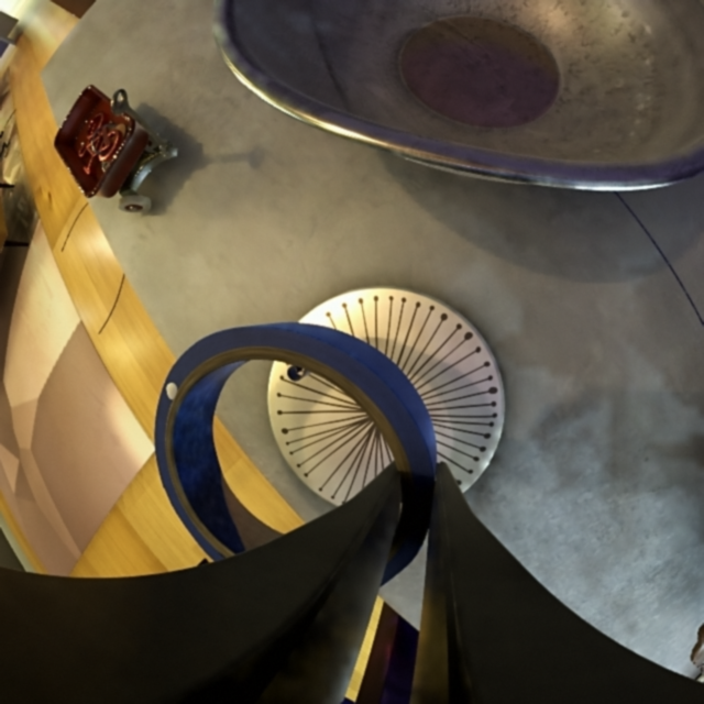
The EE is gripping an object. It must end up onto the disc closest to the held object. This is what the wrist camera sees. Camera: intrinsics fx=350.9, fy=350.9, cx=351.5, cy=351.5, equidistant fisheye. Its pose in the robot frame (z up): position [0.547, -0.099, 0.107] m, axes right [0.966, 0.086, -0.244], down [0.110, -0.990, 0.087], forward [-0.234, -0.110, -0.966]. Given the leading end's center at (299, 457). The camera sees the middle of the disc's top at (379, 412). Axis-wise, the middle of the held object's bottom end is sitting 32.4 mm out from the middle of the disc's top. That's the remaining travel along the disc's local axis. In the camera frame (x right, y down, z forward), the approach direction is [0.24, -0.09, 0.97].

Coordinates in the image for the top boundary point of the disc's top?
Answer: (380, 284)
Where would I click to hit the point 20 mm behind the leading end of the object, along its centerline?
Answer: (275, 482)
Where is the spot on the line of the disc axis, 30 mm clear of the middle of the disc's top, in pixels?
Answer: (363, 434)
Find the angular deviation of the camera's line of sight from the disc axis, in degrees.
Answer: 18°
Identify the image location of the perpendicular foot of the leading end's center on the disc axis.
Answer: (362, 436)
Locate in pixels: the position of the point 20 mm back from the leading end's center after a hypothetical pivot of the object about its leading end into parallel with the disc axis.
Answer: (274, 480)
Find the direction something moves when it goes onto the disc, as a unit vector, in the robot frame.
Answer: [0.00, 0.00, -1.00]
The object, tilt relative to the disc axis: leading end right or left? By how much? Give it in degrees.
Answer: 0°
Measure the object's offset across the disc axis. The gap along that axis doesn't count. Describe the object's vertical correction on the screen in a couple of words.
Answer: Move it up
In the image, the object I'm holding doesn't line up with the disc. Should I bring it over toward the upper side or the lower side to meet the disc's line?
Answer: upper
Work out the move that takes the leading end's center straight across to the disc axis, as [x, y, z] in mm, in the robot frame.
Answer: [21.6, 11.8, 0.0]
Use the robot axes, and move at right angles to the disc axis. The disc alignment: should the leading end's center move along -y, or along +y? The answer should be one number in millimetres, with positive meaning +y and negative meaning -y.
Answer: 11.8
